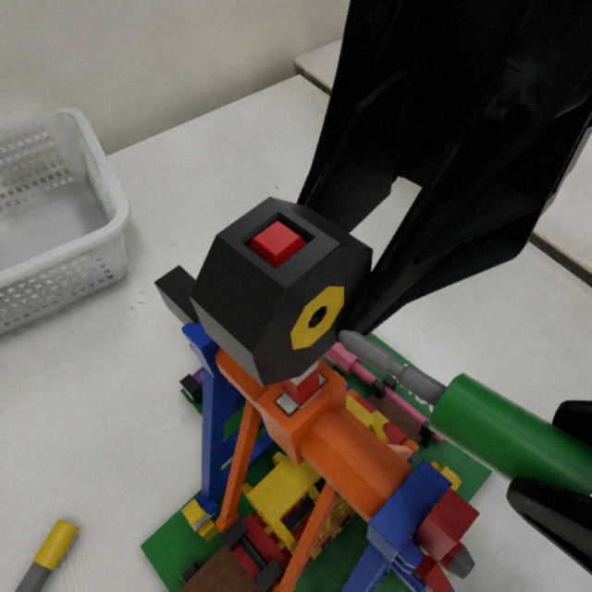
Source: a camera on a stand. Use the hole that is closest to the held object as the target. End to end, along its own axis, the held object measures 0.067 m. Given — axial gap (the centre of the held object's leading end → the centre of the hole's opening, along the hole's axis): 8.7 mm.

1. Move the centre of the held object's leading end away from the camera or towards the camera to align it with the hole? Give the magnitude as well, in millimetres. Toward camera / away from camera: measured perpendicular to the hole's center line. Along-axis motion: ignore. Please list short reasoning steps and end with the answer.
Leading end at (340, 334), hole at (318, 317)
Gap along the axis ≈ 8.7 mm
Pushed straight in, it lands at (318, 316)
Its miss has a component of 0.7 px towards the camera
Scale that way ≈ 1.37 px/mm
Offset = 0.7 / 1.37 = 0.5 mm
Answer: Away, 0.5 mm
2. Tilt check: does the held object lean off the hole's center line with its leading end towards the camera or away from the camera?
Away
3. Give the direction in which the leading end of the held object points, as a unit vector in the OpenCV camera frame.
[-0.73, -0.45, 0.51]
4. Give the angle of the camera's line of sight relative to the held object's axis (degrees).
66 deg
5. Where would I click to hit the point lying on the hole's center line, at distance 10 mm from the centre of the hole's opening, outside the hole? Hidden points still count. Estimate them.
(343, 337)
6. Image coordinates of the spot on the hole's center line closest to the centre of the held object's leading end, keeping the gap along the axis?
(340, 335)
